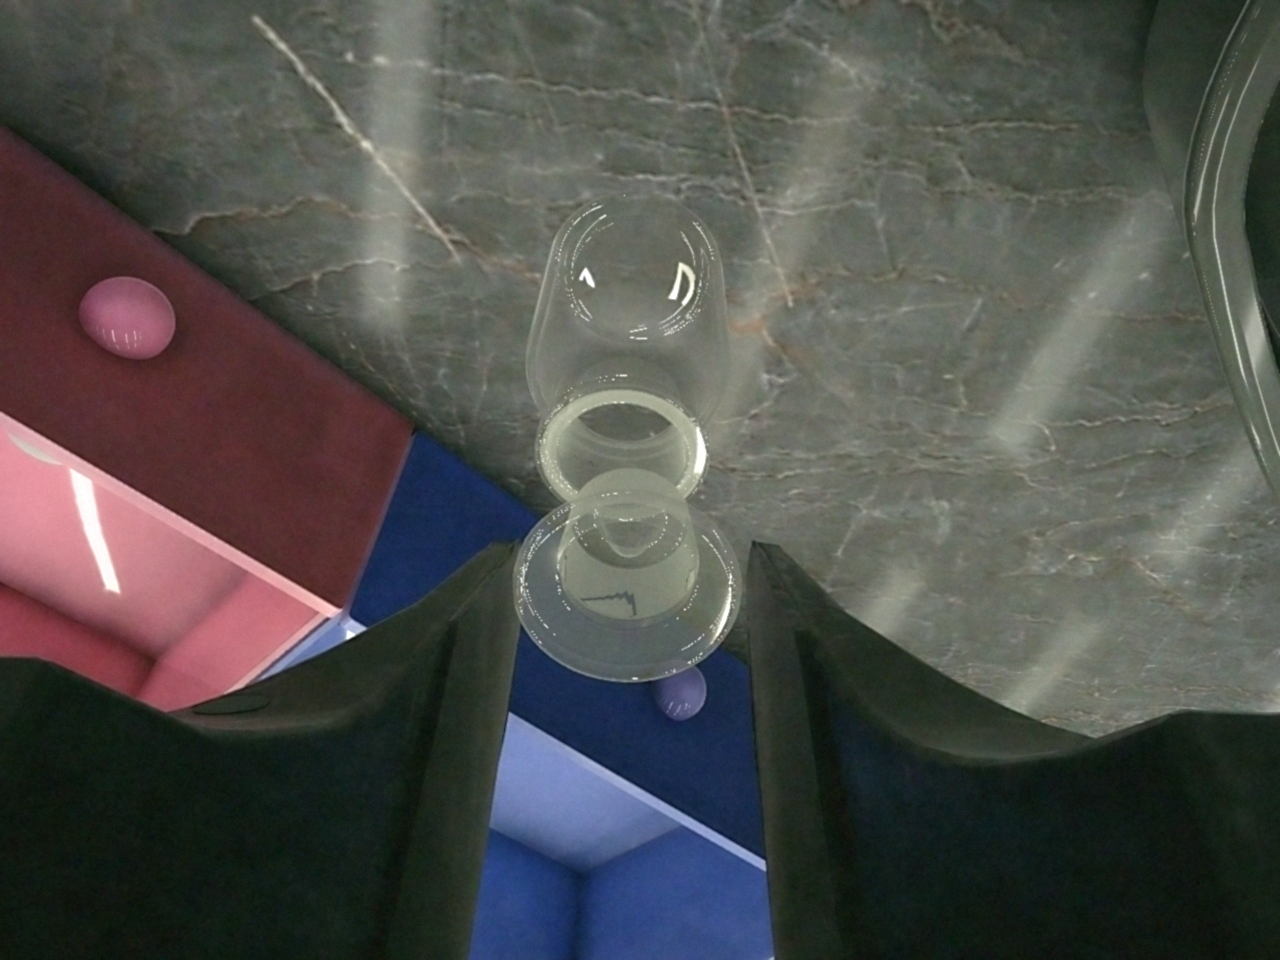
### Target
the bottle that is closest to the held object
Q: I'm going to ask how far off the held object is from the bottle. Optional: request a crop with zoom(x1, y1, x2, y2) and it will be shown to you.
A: zoom(420, 400, 820, 800)
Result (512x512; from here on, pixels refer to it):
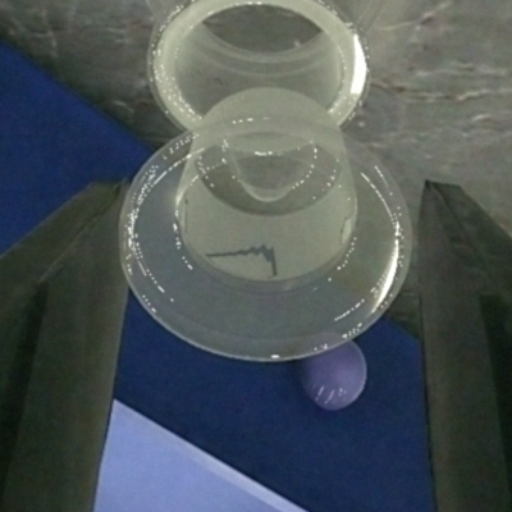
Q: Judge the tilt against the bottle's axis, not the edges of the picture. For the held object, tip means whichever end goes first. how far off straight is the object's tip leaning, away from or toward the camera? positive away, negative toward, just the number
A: +10.1°
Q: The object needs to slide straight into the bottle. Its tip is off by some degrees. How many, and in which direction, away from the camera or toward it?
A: 10.1 degrees, away from the camera.
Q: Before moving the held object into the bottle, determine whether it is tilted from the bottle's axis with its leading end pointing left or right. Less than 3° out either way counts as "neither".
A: neither
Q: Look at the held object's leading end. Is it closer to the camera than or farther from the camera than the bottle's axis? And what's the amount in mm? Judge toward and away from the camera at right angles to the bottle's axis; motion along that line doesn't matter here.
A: farther, 5.9 mm
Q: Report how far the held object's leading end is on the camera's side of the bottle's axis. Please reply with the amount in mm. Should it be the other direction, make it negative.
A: -5.9
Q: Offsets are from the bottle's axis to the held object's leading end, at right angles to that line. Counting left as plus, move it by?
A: 2.1 mm
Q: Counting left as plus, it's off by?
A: -2.1 mm
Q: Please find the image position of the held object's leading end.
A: x=268, y=154
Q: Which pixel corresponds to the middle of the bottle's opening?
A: x=259, y=74
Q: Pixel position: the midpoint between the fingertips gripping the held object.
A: x=266, y=175
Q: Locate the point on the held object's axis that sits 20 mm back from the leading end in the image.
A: x=265, y=235
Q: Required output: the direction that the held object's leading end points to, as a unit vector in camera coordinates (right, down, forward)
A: [0.01, -0.49, 0.87]
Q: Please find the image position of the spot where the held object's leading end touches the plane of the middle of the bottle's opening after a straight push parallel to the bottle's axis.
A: x=271, y=105
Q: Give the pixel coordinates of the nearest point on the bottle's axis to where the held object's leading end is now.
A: x=256, y=122
